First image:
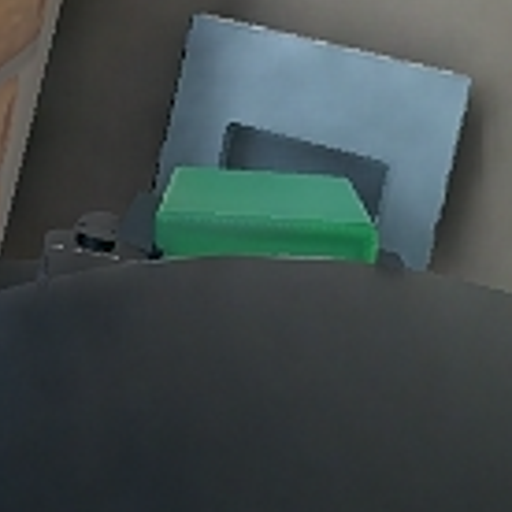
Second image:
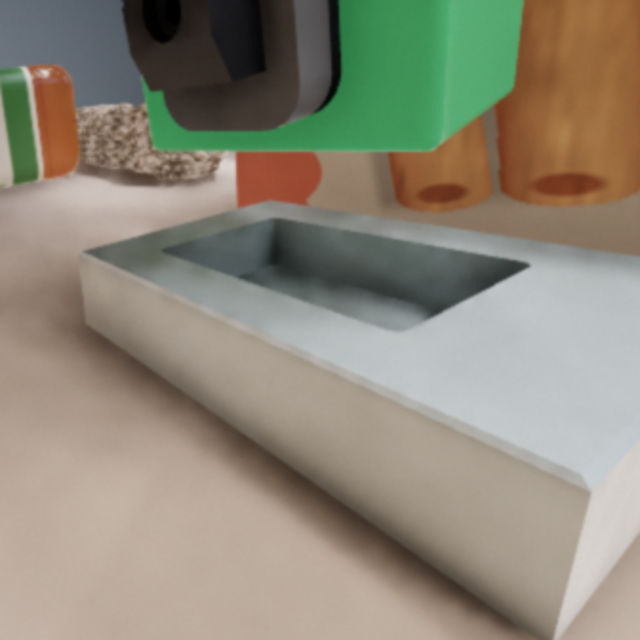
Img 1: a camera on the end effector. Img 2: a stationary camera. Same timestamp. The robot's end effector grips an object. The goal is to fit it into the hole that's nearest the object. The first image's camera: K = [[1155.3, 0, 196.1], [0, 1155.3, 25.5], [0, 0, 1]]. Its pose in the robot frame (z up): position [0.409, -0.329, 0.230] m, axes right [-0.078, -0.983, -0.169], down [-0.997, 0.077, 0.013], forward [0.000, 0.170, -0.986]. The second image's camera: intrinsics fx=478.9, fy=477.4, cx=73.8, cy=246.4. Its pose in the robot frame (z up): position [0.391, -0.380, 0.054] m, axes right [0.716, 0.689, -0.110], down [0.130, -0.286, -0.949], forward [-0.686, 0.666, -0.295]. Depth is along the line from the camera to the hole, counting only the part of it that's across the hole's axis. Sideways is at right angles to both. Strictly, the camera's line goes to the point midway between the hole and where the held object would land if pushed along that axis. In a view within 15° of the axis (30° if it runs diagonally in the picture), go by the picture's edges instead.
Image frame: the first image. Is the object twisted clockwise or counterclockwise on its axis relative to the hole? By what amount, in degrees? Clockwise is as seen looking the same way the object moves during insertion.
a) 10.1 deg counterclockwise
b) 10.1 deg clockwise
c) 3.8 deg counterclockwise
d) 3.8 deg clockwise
a

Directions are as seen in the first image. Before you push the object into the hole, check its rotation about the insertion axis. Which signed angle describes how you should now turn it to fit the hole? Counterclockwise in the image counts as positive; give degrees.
-10.1°

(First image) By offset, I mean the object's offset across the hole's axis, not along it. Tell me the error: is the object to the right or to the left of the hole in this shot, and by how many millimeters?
To the left, 2.4 millimeters
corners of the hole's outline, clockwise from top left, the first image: (227, 120), (391, 161), (338, 383), (177, 338)
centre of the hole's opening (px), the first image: (282, 251)
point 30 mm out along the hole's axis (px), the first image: (263, 292)
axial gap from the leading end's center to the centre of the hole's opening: 19.0 mm
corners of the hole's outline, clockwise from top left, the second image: (157, 250), (274, 215), (534, 264), (402, 335)
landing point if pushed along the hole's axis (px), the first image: (268, 264)
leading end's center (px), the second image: (313, 127)
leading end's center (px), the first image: (255, 290)
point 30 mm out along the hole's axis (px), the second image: (326, 44)

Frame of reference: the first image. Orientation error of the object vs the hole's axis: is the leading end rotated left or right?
left

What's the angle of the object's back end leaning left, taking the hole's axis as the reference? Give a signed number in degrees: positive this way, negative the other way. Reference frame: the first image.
-7.3
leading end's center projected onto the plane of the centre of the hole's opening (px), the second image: (308, 249)
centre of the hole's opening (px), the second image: (317, 256)

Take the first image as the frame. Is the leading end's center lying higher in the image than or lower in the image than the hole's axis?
lower

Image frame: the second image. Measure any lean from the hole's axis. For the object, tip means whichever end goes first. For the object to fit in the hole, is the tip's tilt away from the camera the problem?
Yes

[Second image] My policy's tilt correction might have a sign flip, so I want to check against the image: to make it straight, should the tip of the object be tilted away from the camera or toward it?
The tip should be tilted toward the camera.

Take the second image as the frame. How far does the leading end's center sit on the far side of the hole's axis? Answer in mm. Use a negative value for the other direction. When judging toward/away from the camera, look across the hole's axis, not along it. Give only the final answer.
3.2

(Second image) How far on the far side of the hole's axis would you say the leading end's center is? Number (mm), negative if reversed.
3.2
